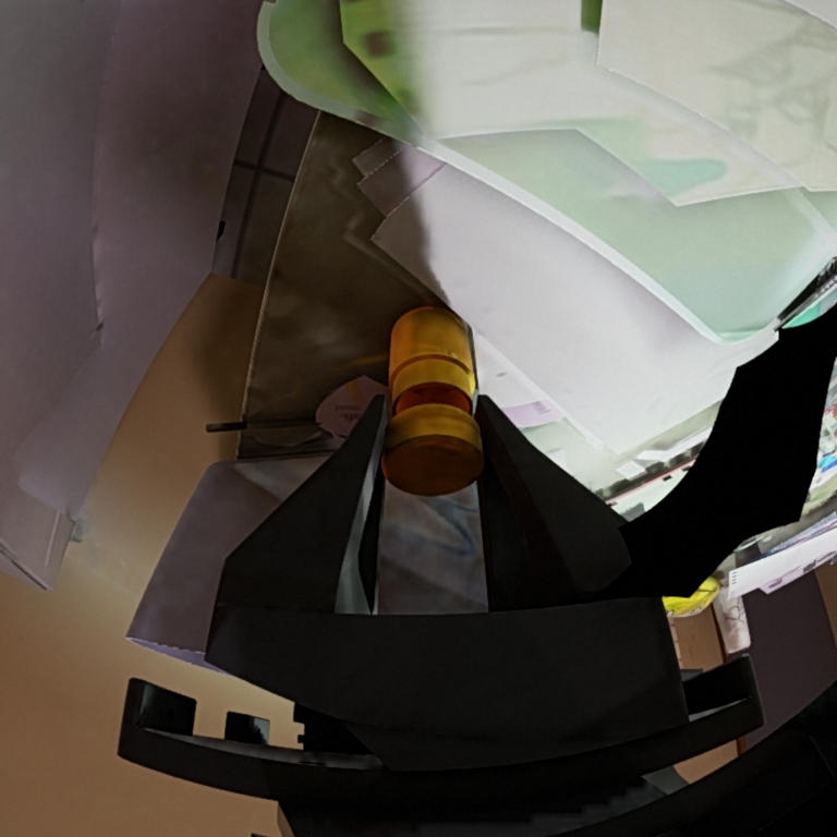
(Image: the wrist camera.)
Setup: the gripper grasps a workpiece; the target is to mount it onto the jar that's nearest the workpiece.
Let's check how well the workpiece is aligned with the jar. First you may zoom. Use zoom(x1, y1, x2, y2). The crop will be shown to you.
zoom(370, 340, 520, 490)
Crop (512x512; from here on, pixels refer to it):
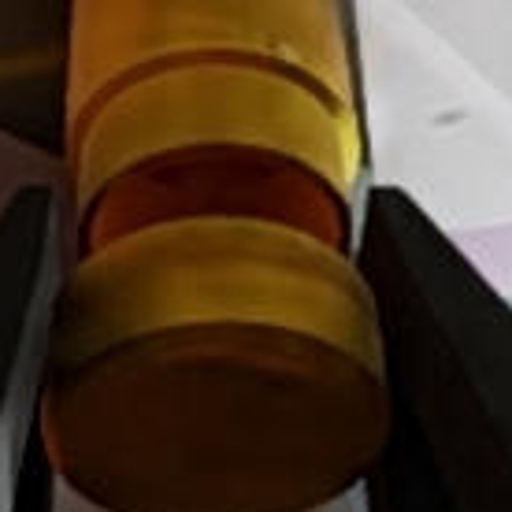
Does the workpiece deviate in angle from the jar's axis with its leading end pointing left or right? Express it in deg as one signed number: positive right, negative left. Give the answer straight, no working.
-1
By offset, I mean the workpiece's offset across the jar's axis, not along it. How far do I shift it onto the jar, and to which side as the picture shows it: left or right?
0.7 mm to the right
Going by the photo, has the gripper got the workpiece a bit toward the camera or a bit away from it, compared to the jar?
A bit away from the camera, 2.6 mm.
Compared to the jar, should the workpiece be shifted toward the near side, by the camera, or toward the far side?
Toward the near side, 2.6 mm.
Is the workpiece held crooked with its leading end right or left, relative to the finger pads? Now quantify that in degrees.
0 deg
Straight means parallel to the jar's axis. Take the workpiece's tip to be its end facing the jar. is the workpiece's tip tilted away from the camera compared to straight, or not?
yes
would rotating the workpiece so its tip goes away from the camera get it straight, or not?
no
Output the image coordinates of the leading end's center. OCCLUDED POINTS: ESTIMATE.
(212, 337)
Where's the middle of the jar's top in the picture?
(215, 241)
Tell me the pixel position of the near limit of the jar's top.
(211, 141)
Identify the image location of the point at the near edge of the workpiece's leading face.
(206, 217)
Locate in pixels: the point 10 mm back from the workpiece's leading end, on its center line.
(216, 429)
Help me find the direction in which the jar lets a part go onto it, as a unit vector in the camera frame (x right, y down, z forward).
[-0.01, -0.76, 0.65]
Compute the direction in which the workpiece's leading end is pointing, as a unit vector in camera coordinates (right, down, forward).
[-0.02, -0.71, 0.70]
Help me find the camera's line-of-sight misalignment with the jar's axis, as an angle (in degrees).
48
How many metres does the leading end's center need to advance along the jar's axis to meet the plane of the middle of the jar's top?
0.0088 m
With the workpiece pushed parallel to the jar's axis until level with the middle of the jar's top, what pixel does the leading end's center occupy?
(209, 260)
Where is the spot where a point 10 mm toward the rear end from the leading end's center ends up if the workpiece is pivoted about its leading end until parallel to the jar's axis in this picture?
(215, 434)
